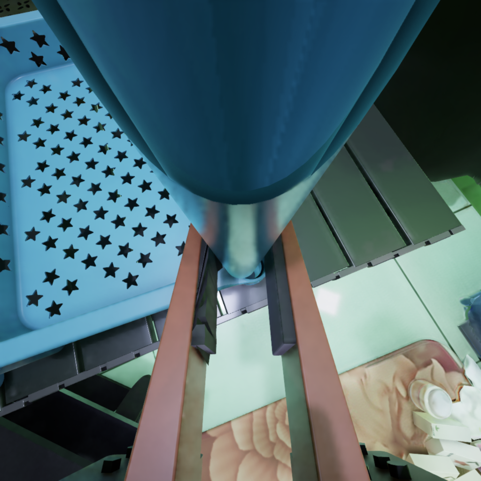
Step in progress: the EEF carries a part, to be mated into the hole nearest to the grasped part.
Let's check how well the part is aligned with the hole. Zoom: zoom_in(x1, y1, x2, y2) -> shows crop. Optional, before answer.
zoom_in(190, 200, 300, 310)
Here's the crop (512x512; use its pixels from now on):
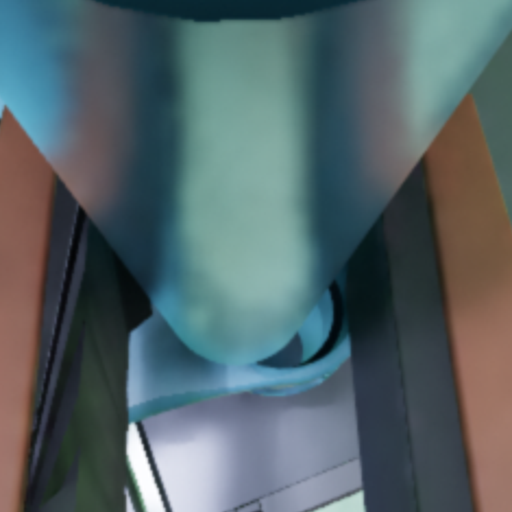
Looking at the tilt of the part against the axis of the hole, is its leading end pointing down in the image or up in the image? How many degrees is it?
1° up
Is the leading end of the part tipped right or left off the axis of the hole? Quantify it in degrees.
0°
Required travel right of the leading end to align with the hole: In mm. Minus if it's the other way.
6
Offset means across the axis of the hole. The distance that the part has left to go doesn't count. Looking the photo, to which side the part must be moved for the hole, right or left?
Right
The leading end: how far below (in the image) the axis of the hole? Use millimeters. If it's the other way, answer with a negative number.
1
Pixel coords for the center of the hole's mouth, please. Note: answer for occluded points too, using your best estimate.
(281, 288)
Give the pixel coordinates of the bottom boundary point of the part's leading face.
(235, 366)
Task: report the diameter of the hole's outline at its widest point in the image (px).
158
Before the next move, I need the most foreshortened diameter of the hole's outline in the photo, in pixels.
153
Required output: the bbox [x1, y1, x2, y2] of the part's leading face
[163, 222, 307, 365]
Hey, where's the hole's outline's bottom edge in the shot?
(283, 368)
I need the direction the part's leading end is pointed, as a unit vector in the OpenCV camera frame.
[0.00, 0.25, 0.97]
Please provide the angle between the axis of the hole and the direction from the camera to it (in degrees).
10
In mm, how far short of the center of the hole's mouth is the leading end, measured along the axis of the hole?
Can't tell exactly from nearly end-on: about 0 to 9 mm. A side view would help.
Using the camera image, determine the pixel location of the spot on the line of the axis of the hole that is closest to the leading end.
(282, 286)
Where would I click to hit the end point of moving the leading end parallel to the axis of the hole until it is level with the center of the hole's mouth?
(235, 295)
